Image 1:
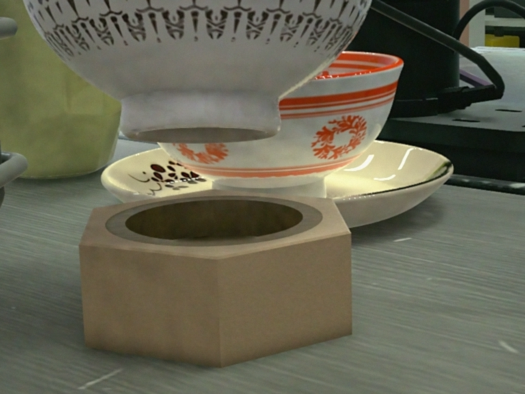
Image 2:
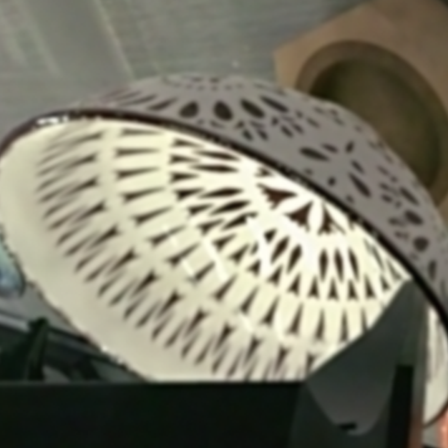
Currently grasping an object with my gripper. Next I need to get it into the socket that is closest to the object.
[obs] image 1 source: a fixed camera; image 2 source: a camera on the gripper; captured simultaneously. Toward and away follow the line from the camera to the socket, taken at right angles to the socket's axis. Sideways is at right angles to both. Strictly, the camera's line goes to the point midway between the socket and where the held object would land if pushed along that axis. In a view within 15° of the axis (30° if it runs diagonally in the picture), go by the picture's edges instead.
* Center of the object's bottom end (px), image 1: [200, 136]
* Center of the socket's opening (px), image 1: [214, 218]
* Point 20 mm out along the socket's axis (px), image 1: [211, 155]
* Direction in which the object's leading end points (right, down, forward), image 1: [0.01, 1.00, -0.06]
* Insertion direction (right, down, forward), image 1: [0.03, 0.98, 0.21]
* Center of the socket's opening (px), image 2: [370, 136]
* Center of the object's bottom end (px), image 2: [325, 162]
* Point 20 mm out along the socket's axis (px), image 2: [335, 162]
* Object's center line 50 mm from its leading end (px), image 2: [245, 285]
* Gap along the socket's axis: 26.1 mm
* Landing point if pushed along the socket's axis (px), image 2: [372, 129]
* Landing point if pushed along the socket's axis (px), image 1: [204, 219]

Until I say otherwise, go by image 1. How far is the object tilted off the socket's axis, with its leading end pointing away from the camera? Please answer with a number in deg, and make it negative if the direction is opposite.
-15

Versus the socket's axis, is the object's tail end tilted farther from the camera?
Yes

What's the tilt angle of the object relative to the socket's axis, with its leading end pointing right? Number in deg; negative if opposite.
-2

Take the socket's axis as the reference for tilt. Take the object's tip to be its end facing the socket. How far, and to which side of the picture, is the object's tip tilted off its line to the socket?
2° to the left

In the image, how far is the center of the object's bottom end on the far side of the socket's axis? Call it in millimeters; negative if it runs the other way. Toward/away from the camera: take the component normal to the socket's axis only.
-0.8

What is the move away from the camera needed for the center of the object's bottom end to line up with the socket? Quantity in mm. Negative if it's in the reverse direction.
0.8

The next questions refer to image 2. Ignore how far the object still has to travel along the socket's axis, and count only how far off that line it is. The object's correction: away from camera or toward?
Away from the camera.

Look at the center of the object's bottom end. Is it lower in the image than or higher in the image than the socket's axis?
Higher

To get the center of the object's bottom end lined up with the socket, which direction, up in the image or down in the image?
Down
